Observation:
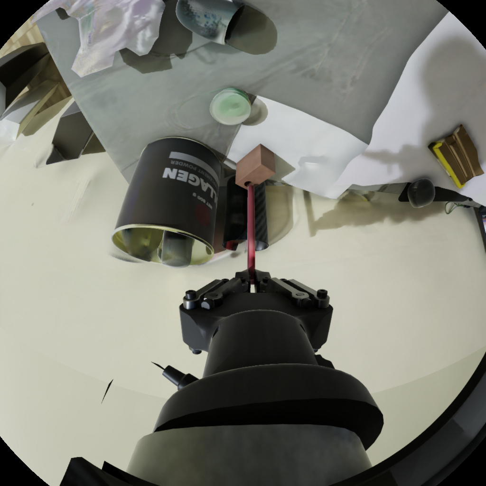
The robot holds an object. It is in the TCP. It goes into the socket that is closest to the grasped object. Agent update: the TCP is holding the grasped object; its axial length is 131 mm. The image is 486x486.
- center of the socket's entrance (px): [248, 184]
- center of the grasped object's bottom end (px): [251, 186]
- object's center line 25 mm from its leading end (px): [251, 201]
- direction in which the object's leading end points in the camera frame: [0.01, -0.91, 0.41]
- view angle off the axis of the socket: 51.1°
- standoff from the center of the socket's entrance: 6.7 mm
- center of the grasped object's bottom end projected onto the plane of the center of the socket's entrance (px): [251, 182]
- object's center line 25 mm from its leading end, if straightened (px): [250, 202]
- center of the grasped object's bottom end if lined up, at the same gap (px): [248, 188]
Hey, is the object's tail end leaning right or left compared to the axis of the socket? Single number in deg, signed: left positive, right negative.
-0.6
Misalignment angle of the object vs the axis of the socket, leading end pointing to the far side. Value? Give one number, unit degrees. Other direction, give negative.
0.8
